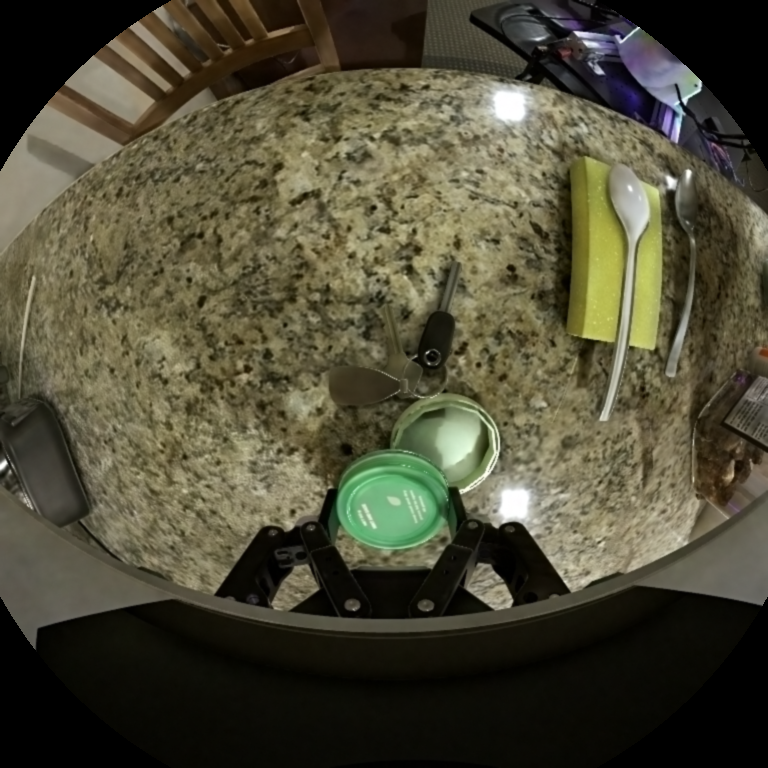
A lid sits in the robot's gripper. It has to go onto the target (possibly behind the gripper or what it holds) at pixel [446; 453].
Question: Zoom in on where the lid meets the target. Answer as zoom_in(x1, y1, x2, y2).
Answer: zoom_in(240, 270, 560, 590)
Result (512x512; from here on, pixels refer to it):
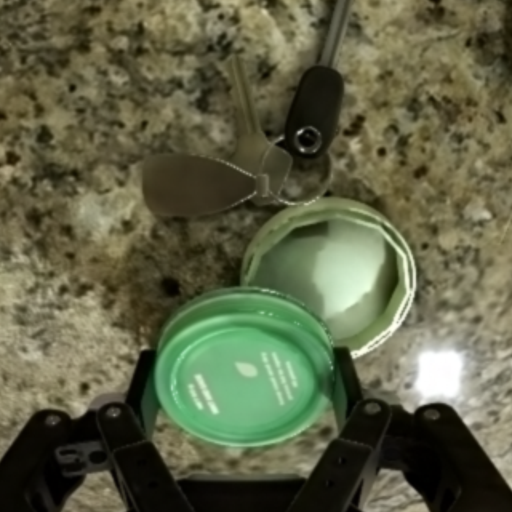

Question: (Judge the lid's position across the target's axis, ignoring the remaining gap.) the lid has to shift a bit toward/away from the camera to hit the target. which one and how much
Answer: toward, 27.2 mm
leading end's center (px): [244, 364]
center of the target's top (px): [330, 293]
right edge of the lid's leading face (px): [336, 353]
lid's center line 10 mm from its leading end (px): [244, 380]
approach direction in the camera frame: [0.04, -0.27, 0.96]
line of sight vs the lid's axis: 38 deg
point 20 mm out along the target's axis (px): [338, 322]
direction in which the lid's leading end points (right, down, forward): [0.03, -0.29, 0.96]
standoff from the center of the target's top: 1.4 mm
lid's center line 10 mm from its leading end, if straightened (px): [244, 379]
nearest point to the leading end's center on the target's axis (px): [331, 295]
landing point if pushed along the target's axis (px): [245, 362]
